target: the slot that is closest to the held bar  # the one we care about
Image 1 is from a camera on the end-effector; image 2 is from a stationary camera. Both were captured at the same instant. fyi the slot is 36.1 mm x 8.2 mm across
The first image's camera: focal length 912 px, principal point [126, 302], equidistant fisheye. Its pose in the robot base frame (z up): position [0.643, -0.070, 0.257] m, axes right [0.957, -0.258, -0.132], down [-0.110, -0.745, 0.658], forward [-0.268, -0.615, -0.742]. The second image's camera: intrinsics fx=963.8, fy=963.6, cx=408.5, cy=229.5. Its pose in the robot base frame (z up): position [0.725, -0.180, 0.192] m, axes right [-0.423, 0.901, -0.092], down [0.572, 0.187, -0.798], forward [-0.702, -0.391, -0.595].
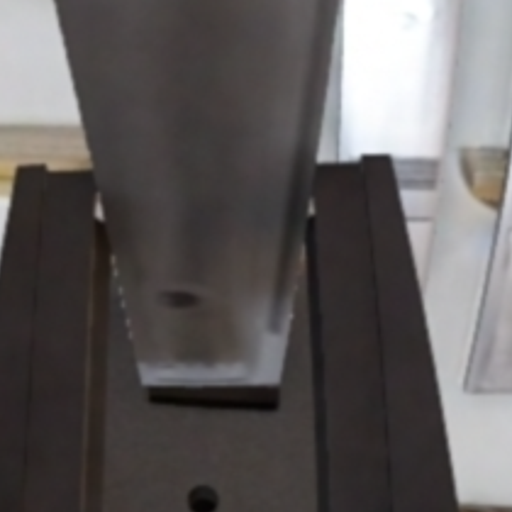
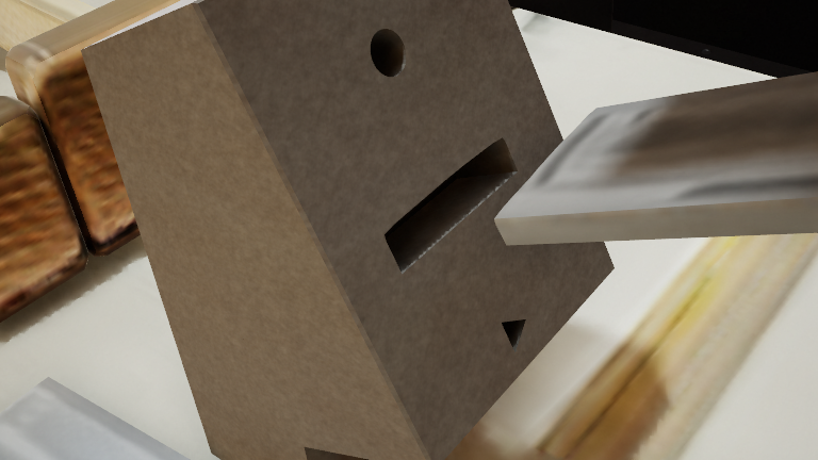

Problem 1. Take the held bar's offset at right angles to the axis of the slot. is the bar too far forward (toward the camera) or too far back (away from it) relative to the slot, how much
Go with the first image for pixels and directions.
too far forward, 3.5 mm
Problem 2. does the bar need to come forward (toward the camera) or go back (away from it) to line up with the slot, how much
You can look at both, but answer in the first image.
back, 3.5 mm
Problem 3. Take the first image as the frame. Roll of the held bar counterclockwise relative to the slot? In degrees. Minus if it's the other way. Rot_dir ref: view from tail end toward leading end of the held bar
5
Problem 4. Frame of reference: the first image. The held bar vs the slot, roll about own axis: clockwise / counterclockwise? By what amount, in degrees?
5° counterclockwise
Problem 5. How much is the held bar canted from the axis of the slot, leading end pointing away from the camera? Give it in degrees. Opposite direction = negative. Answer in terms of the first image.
0
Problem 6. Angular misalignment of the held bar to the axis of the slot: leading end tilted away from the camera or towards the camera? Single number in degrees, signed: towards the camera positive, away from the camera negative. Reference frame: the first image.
0
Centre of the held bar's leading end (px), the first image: [210, 375]
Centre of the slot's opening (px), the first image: [211, 394]
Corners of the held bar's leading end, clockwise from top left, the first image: [141, 366], [279, 364], [280, 384], [141, 386]
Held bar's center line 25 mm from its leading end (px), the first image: [209, 334]
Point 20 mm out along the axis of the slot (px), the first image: [210, 367]
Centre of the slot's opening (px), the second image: [454, 199]
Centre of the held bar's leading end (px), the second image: [553, 171]
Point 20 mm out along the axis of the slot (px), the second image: [542, 191]
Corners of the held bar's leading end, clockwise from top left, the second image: [595, 104], [607, 130], [506, 245], [492, 217]
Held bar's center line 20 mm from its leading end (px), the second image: [663, 159]
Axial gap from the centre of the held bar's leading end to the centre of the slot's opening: 24.1 mm
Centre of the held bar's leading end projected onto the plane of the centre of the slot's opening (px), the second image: [446, 183]
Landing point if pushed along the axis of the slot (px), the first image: [211, 406]
